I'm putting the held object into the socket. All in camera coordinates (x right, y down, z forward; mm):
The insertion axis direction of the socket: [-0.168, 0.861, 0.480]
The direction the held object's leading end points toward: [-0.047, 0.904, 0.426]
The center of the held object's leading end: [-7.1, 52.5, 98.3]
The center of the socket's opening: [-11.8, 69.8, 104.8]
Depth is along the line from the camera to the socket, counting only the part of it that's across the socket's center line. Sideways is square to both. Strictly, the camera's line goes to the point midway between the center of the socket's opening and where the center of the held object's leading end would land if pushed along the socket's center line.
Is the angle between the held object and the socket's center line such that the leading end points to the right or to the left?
Right
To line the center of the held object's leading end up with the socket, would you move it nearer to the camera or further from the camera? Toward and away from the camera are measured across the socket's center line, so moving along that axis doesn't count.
Nearer
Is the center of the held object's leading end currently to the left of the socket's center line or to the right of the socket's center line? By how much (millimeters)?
1.2 mm right
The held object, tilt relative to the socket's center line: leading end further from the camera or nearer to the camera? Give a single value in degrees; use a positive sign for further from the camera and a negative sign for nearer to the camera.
-3
